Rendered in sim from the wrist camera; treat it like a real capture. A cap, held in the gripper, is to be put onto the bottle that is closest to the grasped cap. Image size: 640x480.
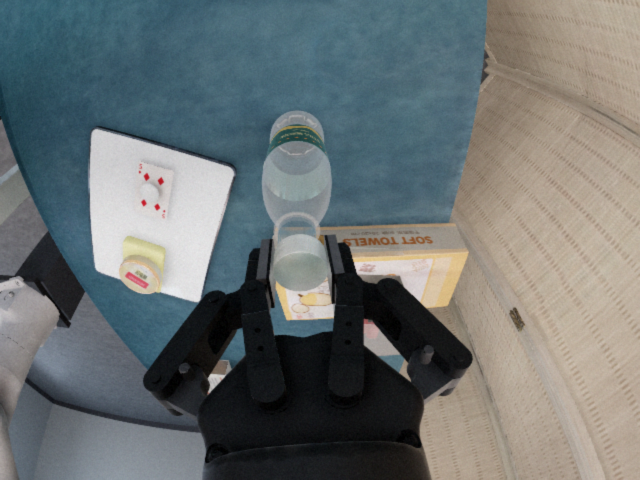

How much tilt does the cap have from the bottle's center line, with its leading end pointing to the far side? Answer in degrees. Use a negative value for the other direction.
+1.2
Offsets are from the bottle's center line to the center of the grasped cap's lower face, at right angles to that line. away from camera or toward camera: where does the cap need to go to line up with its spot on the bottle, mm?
away from camera, 1.8 mm
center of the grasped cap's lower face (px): [300, 254]
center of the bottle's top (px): [297, 248]
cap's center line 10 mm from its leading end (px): [300, 265]
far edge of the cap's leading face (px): [300, 272]
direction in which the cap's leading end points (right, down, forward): [-0.07, -0.61, 0.79]
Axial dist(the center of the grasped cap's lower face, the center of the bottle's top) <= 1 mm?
no
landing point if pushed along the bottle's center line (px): [299, 246]
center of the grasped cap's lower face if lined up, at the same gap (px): [297, 256]
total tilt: 1.3 deg
